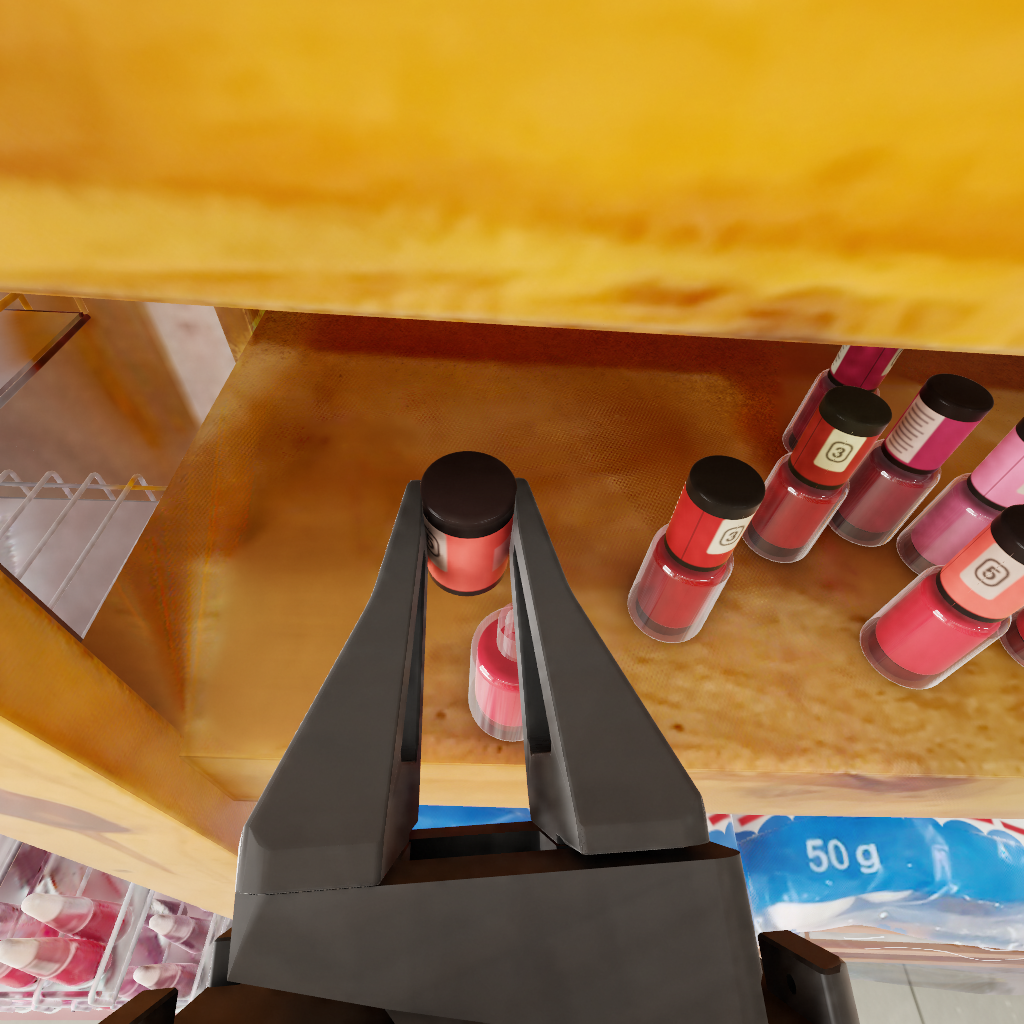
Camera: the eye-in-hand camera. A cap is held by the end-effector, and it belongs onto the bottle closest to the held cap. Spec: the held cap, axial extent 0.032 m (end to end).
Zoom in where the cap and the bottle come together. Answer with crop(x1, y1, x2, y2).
crop(340, 410, 600, 670)
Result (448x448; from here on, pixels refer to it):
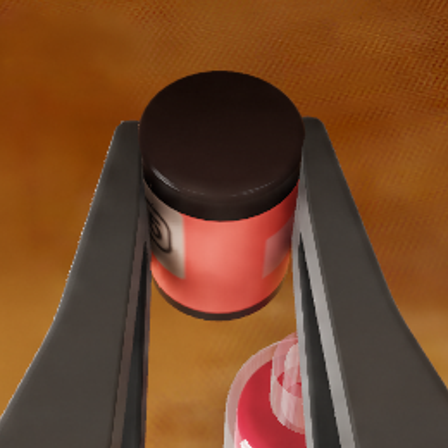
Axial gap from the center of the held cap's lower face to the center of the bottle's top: 13 mm

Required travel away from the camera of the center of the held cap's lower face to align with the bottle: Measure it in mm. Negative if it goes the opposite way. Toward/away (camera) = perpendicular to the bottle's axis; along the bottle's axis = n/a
-10
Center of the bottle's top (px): (313, 363)
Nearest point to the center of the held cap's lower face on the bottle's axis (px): (318, 320)
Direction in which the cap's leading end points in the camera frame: [-0.08, 0.61, 0.79]
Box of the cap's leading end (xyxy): [149, 203, 287, 321]
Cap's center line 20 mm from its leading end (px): (221, 182)
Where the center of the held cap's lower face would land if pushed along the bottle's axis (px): (219, 304)
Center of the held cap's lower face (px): (219, 259)

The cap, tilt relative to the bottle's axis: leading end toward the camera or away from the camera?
Away

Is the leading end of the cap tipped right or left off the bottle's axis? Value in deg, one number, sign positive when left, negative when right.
1

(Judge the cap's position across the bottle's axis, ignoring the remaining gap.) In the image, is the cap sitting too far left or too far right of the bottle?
Left

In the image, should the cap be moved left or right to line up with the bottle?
Right
